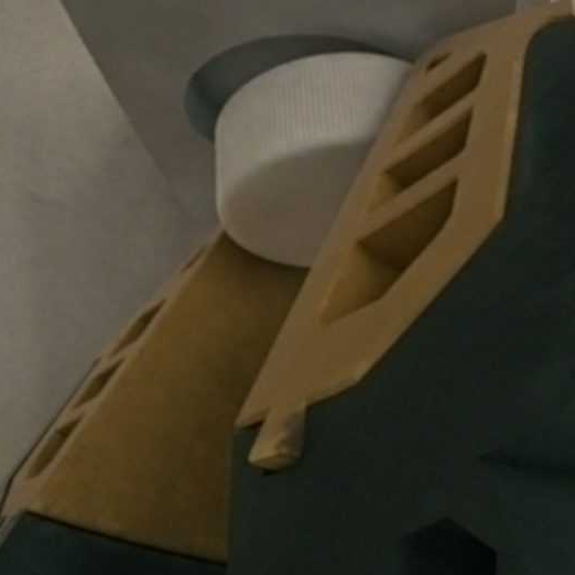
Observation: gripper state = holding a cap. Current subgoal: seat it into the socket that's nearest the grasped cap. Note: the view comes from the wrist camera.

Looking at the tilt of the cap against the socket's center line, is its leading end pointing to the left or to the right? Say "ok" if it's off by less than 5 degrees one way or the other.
ok
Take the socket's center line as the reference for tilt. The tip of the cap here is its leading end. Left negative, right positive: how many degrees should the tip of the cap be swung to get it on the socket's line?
3.2°
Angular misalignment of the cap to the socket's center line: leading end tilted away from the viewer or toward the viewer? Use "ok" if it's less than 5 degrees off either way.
Away
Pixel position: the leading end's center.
(337, 135)
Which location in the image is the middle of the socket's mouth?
(304, 109)
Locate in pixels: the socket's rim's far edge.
(308, 166)
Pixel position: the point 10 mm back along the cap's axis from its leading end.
(344, 192)
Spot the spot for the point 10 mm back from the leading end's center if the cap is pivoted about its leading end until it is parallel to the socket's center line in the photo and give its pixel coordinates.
(340, 196)
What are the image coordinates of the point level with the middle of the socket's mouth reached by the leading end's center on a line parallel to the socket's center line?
(336, 110)
